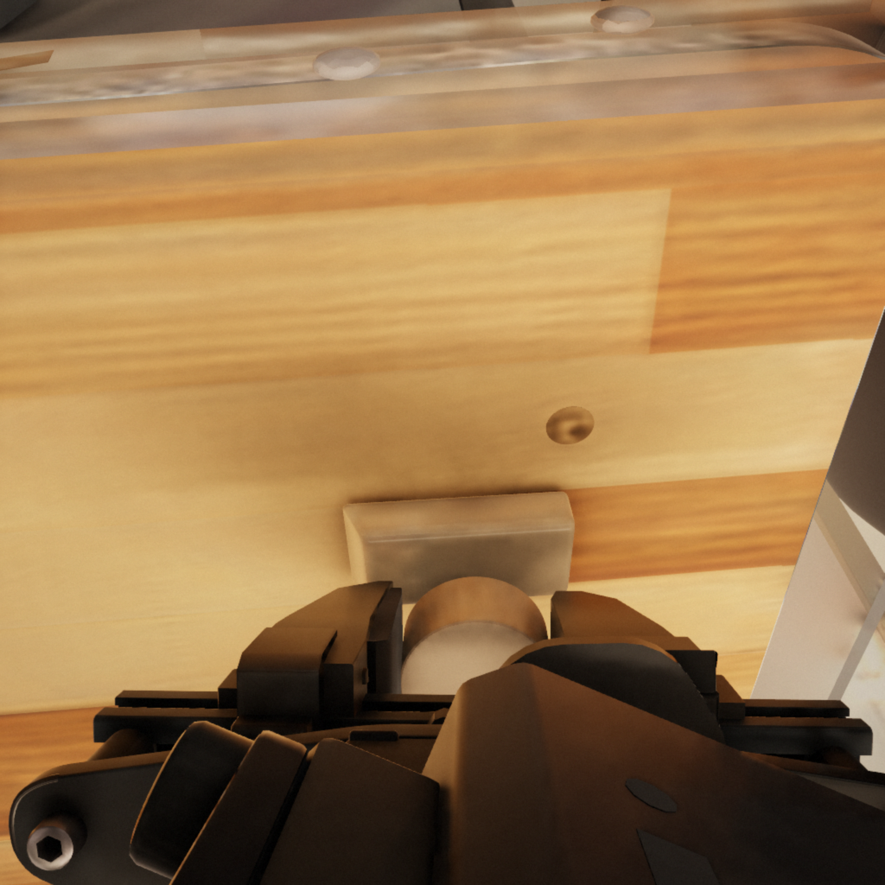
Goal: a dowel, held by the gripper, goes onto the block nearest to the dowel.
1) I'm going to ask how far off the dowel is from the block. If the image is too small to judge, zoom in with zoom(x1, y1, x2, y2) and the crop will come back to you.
zoom(210, 400, 590, 780)
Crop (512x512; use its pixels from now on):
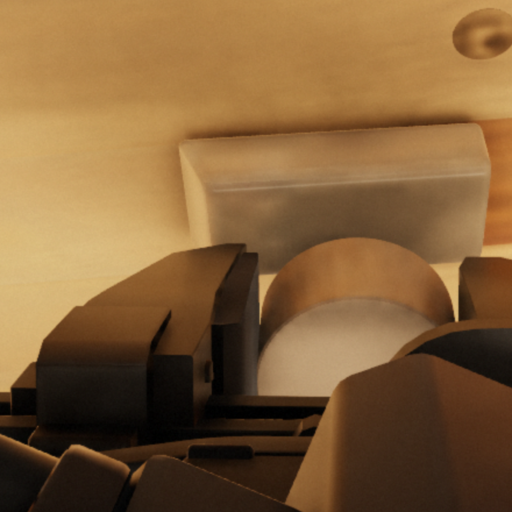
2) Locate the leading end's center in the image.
(357, 318)
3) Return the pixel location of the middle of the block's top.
(349, 229)
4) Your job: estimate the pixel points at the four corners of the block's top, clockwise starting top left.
(202, 187), (494, 168), (482, 266), (214, 284)
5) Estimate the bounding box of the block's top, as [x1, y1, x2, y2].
[202, 168, 494, 284]
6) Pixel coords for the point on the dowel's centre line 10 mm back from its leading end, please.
(358, 363)
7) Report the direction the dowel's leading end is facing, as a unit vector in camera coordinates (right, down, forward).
[0.02, -0.38, 0.92]
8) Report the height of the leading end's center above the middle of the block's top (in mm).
10 mm
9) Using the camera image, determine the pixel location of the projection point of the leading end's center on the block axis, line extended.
(355, 285)
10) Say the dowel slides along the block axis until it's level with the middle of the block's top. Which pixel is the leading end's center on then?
(350, 261)
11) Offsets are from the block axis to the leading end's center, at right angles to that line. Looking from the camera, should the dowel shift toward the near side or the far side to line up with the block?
Near side
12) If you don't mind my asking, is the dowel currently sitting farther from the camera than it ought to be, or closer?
farther
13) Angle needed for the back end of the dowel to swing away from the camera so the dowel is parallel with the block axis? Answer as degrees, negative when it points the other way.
17.9
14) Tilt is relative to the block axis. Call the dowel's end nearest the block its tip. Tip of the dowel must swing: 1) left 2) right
1
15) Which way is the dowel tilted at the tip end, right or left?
Right
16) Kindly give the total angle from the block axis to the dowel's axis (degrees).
18.2 degrees
